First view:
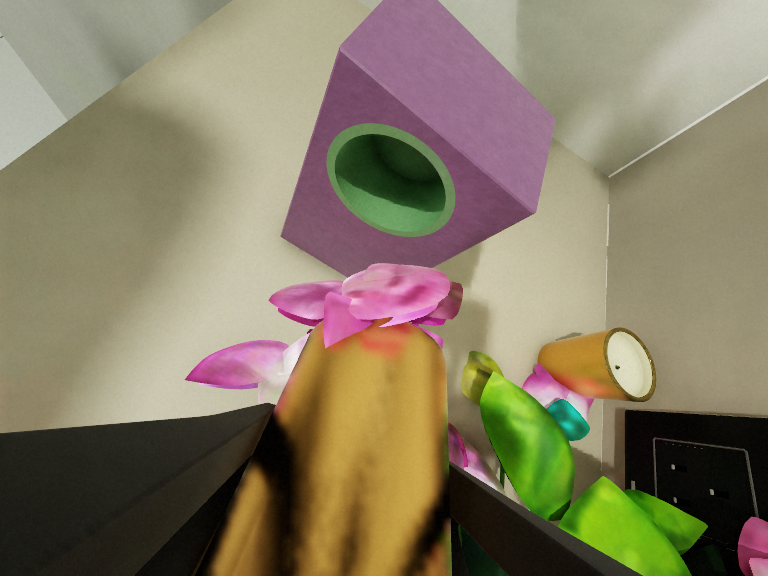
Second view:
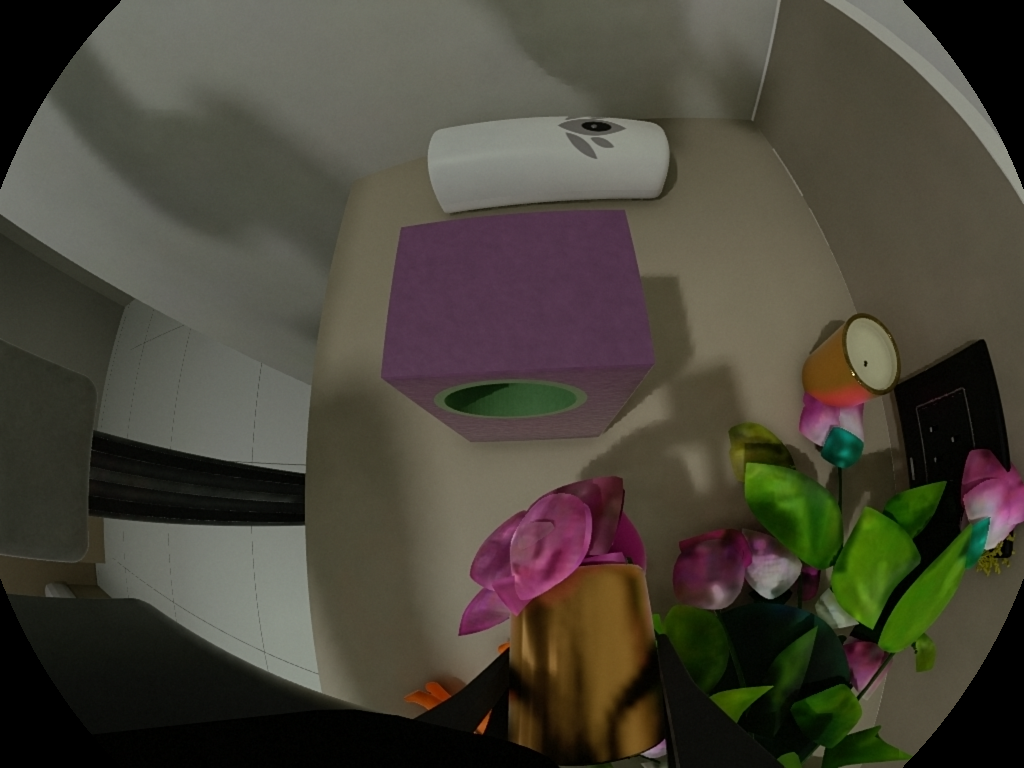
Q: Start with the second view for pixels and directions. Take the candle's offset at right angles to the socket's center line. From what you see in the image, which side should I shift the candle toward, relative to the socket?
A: The left
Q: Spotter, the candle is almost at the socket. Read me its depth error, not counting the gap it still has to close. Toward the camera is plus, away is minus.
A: +4.1 mm
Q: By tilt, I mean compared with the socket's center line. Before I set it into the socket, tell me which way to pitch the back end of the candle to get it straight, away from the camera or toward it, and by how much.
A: Away from the camera by 20°
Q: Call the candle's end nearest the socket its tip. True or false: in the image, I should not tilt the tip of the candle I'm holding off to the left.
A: True
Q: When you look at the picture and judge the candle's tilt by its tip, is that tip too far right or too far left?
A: The tip is too far left.
